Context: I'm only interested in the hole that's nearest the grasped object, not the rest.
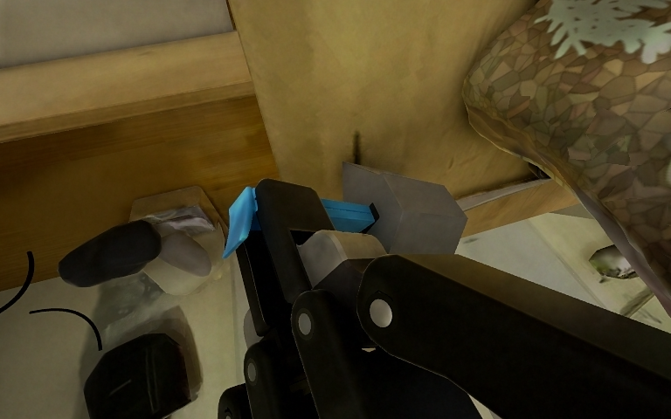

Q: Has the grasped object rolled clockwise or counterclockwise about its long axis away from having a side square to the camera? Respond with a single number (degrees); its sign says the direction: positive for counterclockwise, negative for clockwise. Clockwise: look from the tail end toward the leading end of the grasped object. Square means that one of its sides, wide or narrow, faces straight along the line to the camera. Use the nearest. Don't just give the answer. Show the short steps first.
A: Across its leading end, its midline runs from [358, 213] to [365, 229]
Square to the camera, that would run from [362, 211] to [361, 230]
So it's rolled about 34° counterclockwise
Answer: 34

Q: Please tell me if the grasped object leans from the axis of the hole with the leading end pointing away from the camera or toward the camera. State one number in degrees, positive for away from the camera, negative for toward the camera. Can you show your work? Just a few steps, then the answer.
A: If it were straight, the grasped object would be seen about 53° from end-on
It's seen about 40° from end-on
Its tail end leans 53 - 40 = 13° toward the camera, so its leading end points away from the camera
Answer: 13

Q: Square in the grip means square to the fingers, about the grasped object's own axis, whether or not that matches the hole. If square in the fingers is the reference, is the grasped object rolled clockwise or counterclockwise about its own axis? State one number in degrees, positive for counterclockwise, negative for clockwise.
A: -10

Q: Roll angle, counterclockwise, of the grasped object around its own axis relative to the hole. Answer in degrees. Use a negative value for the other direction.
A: -8

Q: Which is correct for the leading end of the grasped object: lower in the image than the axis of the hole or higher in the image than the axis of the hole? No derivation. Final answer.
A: lower

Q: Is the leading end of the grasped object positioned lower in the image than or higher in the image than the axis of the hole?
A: lower

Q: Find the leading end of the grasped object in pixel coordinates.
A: [361, 220]

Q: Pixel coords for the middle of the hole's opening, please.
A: [368, 219]

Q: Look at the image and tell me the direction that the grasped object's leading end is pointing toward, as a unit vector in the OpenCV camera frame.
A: [0.71, 0.09, 0.70]

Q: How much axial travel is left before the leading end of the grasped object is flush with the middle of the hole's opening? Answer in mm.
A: 3.2 mm

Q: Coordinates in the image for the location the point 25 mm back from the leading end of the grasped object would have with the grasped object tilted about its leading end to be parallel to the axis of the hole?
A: [311, 216]

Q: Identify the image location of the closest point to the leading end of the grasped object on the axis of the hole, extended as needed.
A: [362, 218]

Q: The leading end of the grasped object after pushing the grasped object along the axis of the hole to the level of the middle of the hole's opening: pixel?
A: [367, 221]
